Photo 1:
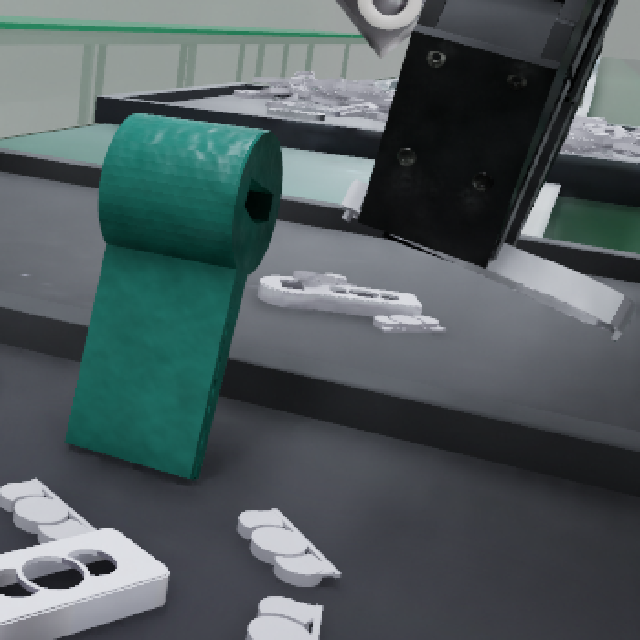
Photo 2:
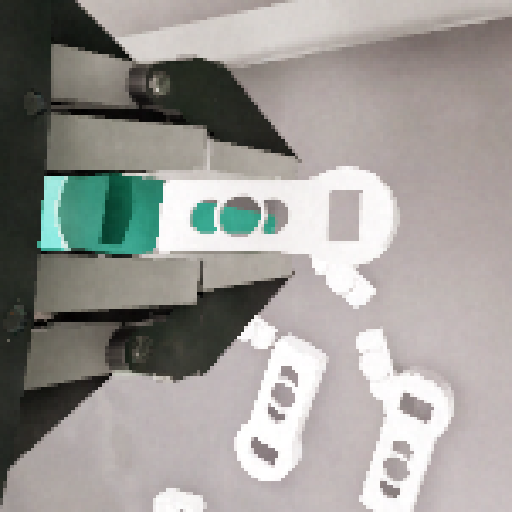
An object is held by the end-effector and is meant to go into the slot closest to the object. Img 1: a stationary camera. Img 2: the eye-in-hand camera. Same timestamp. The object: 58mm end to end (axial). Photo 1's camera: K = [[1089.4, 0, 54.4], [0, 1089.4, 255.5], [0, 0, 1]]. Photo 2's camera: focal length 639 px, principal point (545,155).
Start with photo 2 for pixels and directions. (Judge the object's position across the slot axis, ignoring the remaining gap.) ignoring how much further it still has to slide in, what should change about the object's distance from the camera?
make it farther

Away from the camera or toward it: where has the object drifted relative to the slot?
Toward it

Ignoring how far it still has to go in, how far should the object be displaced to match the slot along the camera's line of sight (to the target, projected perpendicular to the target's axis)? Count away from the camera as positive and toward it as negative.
+3.6 mm

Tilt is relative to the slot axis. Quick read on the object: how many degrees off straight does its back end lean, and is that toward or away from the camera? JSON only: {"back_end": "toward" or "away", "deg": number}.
{"back_end": "away", "deg": 15}

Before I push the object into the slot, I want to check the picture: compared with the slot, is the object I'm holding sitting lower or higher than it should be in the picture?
lower

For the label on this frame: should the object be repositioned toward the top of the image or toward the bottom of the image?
Top
